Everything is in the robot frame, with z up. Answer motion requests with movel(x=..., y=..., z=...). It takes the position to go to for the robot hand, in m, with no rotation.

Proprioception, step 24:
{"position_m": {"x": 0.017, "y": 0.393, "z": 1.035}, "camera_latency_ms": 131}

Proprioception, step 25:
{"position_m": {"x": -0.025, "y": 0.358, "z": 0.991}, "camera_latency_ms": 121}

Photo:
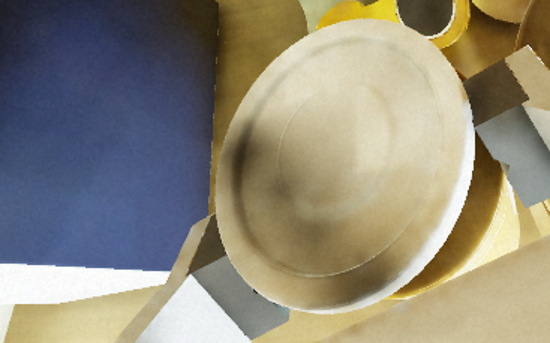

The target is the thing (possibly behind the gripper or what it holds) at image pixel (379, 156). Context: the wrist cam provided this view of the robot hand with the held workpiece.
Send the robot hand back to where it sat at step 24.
movel(x=0.017, y=0.393, z=1.035)
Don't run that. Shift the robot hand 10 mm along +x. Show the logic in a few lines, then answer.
Now at {"x": -0.025, "y": 0.358, "z": 0.991}
Move by {"x": 0.010, "y": 0.000, "z": 0.000}
x: -0.025 + 0.010 = -0.015
y: 0.358 + 0.000 = 0.358
z: 0.991 + 0.000 = 0.991
Answer: movel(x=-0.015, y=0.358, z=0.991)
